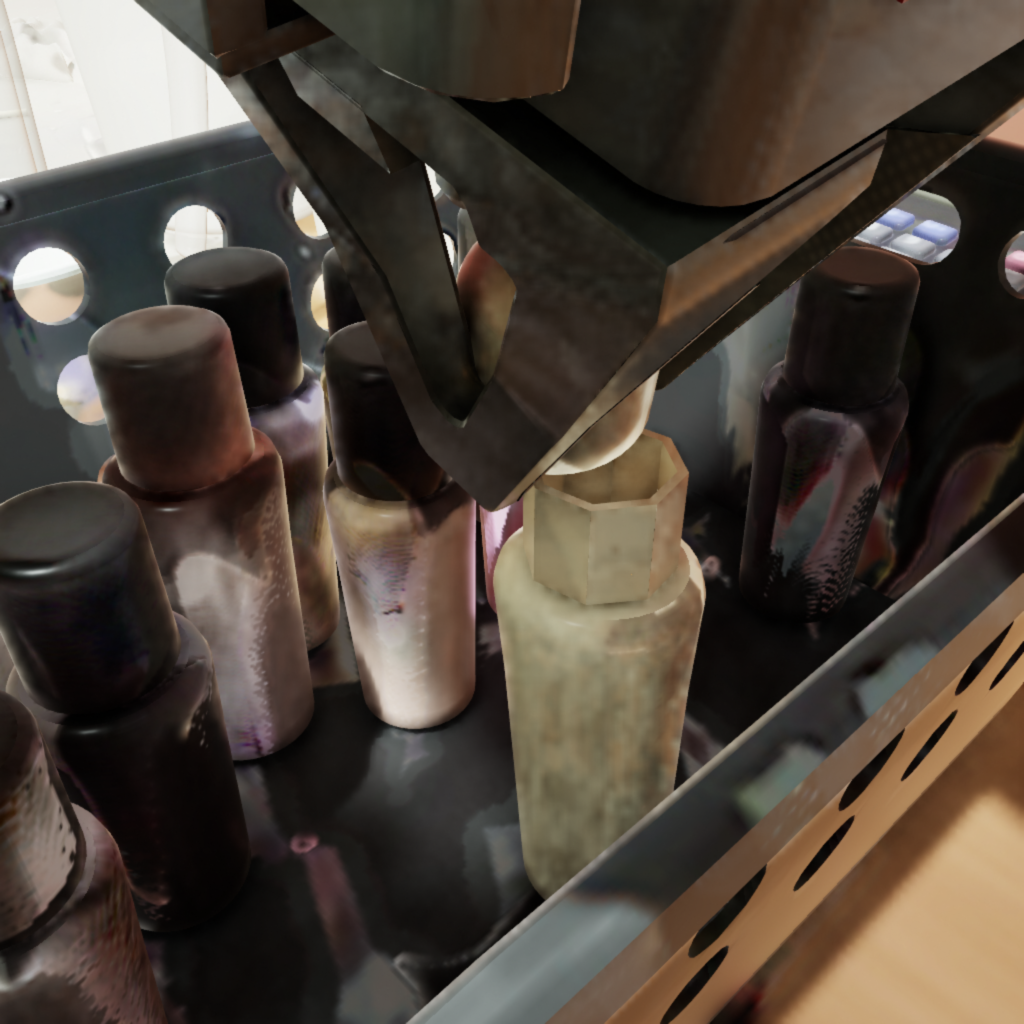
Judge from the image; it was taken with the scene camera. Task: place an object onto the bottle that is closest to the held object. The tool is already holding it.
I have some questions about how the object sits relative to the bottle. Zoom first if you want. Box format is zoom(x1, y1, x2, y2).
zoom(300, 120, 810, 630)
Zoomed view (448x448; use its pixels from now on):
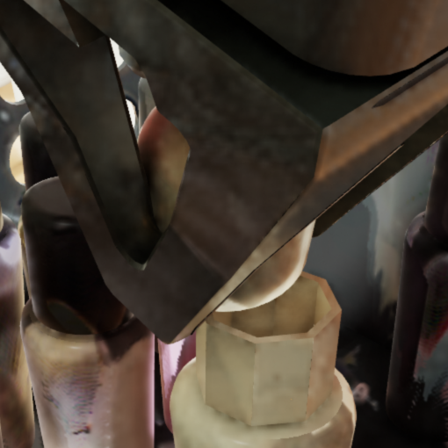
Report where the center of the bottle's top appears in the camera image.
(267, 300)
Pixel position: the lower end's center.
(219, 242)
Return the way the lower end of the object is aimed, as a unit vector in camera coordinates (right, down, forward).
[-0.06, 0.57, 0.82]
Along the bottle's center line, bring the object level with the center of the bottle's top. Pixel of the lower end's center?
(218, 285)
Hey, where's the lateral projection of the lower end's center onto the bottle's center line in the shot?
(270, 257)
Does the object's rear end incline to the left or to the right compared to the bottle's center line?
right
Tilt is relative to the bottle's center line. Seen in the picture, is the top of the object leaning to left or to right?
right
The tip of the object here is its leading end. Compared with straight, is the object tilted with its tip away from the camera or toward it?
It's tilted with its tip away from the camera.
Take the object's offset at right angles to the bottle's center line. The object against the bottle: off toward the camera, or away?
away
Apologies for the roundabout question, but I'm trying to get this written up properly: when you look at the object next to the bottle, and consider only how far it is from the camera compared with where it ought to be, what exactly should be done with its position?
Move it closer to the camera
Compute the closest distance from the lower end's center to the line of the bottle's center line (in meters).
0.009
